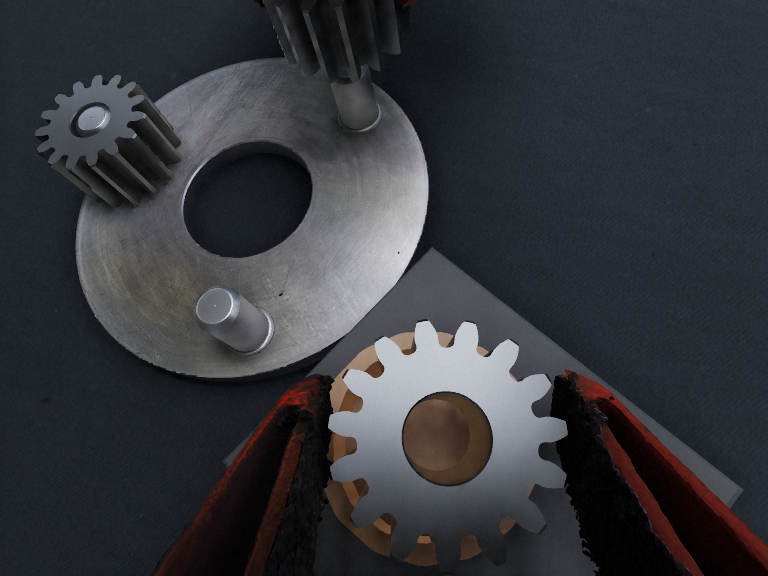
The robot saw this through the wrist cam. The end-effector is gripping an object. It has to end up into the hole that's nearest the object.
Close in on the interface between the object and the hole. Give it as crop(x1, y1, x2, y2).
crop(290, 196, 670, 576)
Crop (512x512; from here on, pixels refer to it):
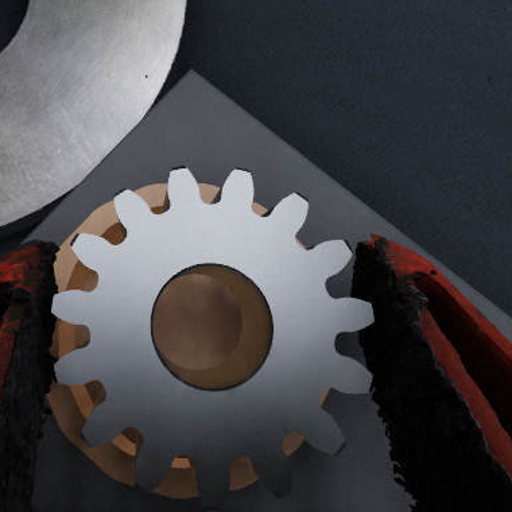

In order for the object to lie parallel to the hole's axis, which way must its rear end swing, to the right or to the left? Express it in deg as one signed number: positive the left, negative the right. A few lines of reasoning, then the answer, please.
Leading end at (195, 321)
20 mm back along its center line: (207, 324)
If it were straight, that would be at (190, 308)
The difference has a component of 16.2 px to the right
At about 7.35 px/mm, that's 16.2 / 7.35 = 2.2 mm
Its rear end leans asin(2.2 / 20) = 6° that way, so its leading end points to the left
Answer: +6

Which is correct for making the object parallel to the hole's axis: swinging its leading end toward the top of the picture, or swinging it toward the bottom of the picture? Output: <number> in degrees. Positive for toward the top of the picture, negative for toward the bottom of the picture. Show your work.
Leading end at (195, 321)
20 mm back along its center line: (207, 324)
If it were straight, that would be at (190, 308)
The difference has a component of 15.7 px toward the bottom of the picture
At about 7.61 px/mm, that's 15.7 / 7.61 = 2.1 mm
Its rear end leans asin(2.1 / 20) = 6° that way, so its leading end points toward the top of the picture
Answer: -6

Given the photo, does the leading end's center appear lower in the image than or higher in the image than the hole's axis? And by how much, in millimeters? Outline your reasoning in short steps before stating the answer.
Leading end at (195, 321), hole at (179, 326)
Gap along the axis ≈ 15.6 mm
Pushed straight in, it lands at (198, 328)
Its miss has a component of 1.3 px toward the bottom of the picture
Scale that way ≈ 5.56 px/mm
Offset = 1.3 / 5.56 = 0.2 mm
Answer: Lower, 0.2 mm
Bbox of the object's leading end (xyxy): [68, 195, 323, 461]
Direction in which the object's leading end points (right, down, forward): [0.02, 0.27, 0.96]
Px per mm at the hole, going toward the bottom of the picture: 5.5
